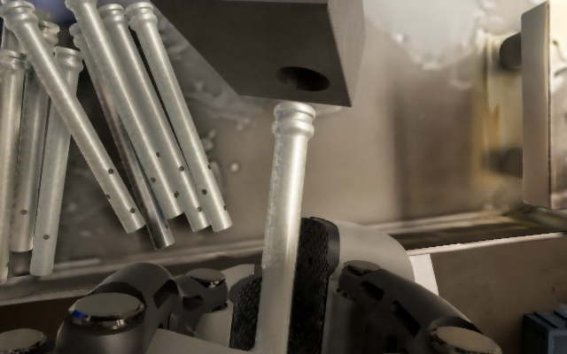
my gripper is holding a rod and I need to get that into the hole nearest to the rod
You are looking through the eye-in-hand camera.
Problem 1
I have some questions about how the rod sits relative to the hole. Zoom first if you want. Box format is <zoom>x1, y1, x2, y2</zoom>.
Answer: <zoom>150, 20, 390, 260</zoom>
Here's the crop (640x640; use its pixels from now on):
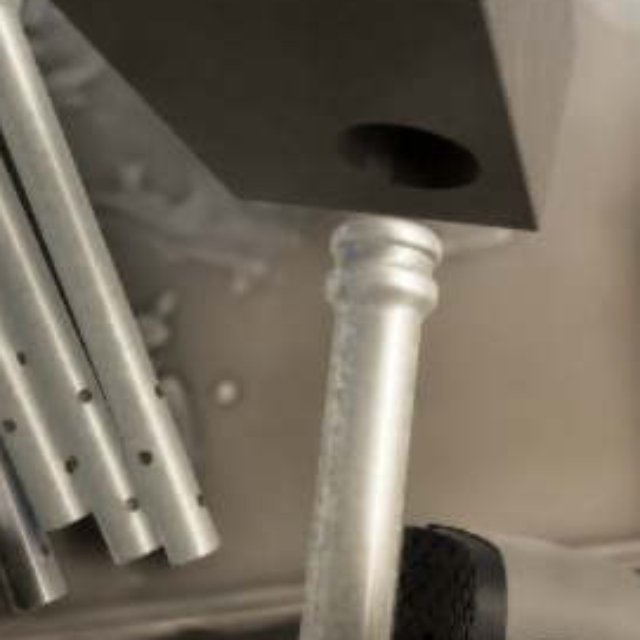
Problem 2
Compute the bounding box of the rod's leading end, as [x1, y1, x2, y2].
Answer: [332, 215, 443, 253]
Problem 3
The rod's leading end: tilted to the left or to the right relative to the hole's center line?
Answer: left
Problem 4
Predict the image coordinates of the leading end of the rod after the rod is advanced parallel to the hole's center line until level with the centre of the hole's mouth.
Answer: [404, 156]
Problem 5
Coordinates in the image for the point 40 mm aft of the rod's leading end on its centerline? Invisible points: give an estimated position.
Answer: [355, 536]
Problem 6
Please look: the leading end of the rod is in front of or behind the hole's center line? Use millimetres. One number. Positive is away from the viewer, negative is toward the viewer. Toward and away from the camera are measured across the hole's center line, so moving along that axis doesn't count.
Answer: -0.6
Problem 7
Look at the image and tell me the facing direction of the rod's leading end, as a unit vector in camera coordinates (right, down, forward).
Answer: [0.11, -0.98, 0.15]
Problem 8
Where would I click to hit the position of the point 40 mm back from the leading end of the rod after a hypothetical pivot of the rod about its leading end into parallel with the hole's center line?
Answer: [323, 531]
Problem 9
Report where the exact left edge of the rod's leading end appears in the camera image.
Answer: [332, 228]
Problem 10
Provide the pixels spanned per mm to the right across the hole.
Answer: 7.4
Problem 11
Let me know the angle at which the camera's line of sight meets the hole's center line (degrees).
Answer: 67.4 deg
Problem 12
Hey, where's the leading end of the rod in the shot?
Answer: [387, 235]
